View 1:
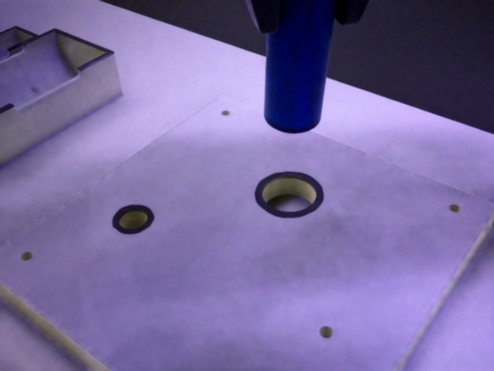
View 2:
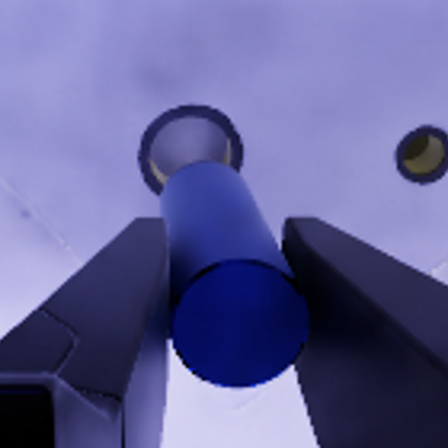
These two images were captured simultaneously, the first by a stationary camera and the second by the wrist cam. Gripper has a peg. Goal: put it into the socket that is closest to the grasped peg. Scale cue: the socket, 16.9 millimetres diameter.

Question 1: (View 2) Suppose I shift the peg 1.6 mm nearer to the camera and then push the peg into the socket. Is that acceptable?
Not yet. That move goes the wrong way. Swing the peg's rear end 6° further from the camera, pivoting on its leading end. Shift the peg 1.6 mm further from the camera. Then slide it straight in.
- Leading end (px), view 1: [292, 115]
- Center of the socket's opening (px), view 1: [289, 193]
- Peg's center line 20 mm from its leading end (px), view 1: [297, 54]
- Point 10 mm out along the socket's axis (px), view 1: [289, 168]
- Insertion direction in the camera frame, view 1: [0.03, 0.76, 0.65]
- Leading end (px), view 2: [205, 204]
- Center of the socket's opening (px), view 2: [190, 156]
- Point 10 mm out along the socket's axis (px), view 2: [194, 173]
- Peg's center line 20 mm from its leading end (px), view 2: [215, 242]
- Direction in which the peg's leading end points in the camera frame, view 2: [-0.03, -0.22, 0.97]
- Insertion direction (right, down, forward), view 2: [-0.04, -0.33, 0.94]
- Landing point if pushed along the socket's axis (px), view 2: [191, 148]
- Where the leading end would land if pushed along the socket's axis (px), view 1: [290, 196]

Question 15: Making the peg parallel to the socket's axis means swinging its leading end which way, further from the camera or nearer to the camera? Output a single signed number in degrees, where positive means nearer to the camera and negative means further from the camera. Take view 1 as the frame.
6

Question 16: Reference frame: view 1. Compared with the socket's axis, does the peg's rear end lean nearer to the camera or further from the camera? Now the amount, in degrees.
6° nearer
